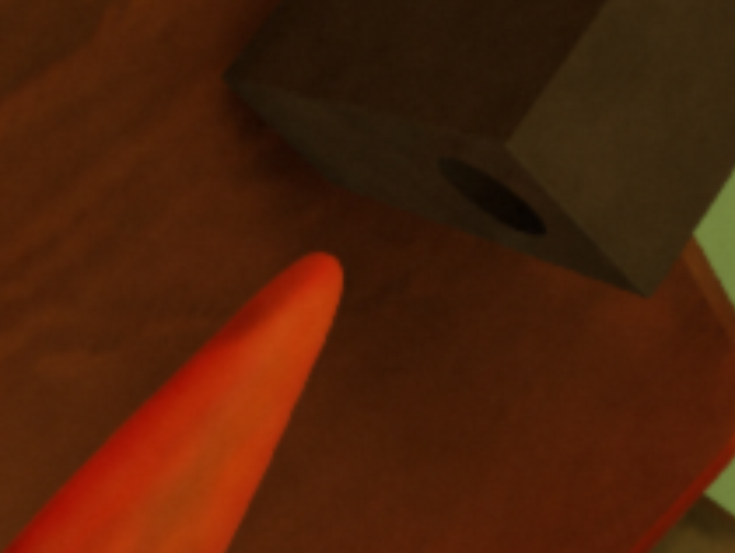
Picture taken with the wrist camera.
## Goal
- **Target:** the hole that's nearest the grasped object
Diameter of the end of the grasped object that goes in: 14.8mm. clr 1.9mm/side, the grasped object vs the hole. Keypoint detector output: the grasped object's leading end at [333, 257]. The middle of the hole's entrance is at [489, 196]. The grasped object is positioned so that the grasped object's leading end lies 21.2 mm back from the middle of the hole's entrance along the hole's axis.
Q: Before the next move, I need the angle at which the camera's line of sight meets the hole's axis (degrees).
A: 75°

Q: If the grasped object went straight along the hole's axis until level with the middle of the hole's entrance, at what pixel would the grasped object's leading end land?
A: [416, 143]

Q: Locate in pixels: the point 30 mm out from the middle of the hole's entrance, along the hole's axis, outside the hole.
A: [371, 364]

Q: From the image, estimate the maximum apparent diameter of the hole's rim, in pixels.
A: 132 px

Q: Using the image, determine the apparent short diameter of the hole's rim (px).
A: 33 px

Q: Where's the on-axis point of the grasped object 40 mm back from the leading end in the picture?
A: [163, 493]

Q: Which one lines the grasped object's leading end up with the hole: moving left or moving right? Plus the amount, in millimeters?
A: right, 12.9 mm

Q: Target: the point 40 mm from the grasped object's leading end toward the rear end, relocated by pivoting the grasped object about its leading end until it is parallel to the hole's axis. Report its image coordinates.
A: [161, 491]

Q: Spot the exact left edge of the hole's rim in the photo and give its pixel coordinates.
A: [436, 158]
